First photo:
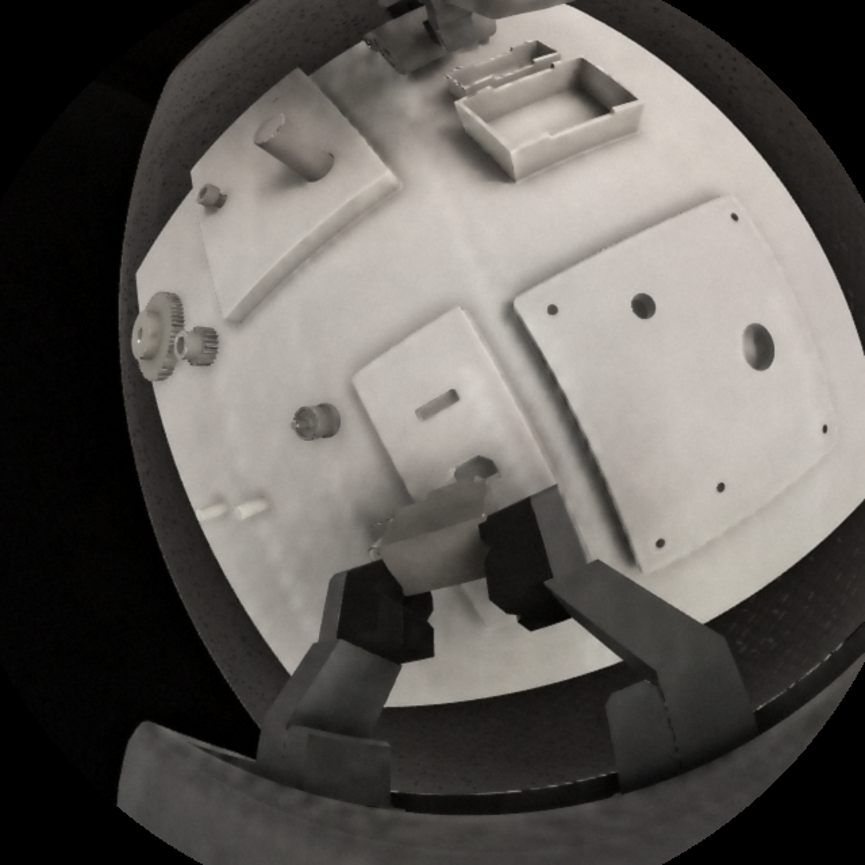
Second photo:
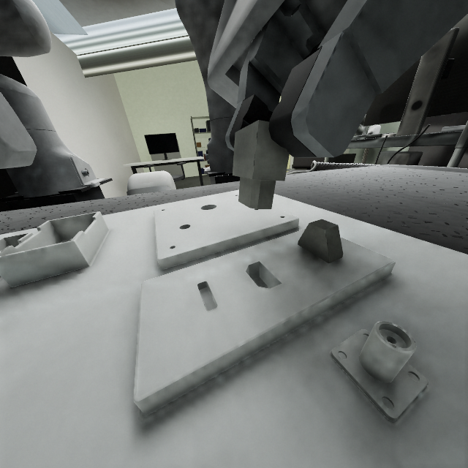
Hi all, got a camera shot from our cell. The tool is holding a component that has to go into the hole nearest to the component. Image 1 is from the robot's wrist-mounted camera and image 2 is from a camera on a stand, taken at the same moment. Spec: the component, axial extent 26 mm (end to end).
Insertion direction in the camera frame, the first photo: [0.30, -0.12, 0.95]
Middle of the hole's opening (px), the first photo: [470, 475]
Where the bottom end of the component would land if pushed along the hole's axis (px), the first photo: [481, 467]
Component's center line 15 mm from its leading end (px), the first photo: [449, 528]
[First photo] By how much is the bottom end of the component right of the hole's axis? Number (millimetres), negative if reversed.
3.5
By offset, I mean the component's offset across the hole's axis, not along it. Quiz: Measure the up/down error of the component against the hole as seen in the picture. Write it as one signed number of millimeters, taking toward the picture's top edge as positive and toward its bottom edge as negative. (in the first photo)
+2.8 mm
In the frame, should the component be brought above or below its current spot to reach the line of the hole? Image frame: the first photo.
Below
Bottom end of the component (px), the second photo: [252, 204]
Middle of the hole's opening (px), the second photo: [260, 274]
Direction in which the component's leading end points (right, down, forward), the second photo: [-0.07, 0.93, 0.36]
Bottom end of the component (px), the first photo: [457, 497]
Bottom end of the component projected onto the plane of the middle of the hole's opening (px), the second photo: [254, 269]
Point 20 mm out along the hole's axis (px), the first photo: [457, 491]
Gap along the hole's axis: 34.0 mm
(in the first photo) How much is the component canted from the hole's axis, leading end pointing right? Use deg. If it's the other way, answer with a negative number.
-7
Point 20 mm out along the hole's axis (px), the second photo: [260, 238]
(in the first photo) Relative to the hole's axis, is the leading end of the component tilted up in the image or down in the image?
Up
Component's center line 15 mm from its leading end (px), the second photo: [257, 164]
